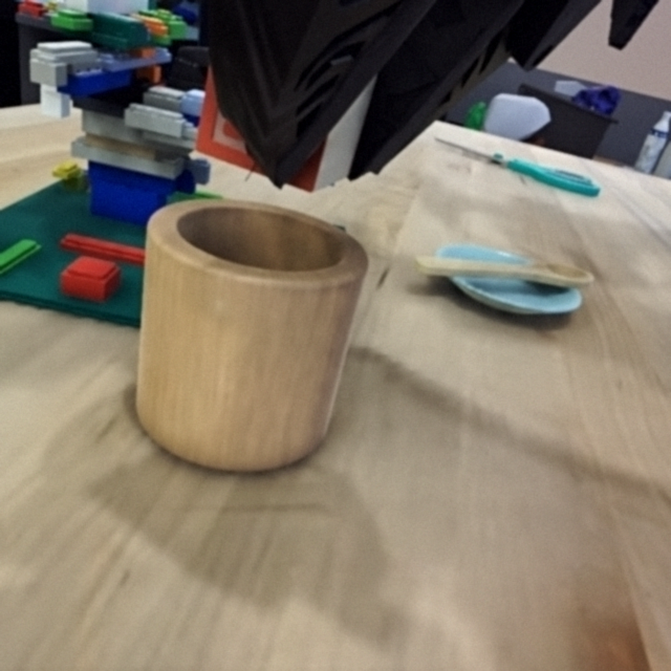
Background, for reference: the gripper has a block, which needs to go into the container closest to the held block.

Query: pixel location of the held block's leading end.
(277, 165)
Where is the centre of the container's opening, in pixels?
(262, 234)
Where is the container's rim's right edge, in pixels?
(344, 249)
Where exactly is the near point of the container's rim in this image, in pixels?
(257, 267)
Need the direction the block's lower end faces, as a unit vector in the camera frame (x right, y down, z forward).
[-0.28, 0.86, 0.43]
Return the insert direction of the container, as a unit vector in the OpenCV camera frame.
[-0.21, 0.86, 0.47]
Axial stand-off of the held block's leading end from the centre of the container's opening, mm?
19.6 mm
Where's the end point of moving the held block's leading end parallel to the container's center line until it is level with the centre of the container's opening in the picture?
(265, 240)
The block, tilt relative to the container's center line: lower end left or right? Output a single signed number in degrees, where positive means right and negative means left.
-4
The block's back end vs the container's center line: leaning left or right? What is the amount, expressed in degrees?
4° right
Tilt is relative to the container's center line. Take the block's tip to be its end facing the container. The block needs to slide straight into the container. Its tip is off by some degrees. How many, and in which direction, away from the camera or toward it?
2 degrees, toward the camera.
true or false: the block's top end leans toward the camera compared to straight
false
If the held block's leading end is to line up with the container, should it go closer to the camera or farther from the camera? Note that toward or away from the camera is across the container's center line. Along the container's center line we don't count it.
Farther
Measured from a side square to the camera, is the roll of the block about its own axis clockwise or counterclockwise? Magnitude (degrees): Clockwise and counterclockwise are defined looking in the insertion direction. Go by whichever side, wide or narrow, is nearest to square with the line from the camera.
19° clockwise
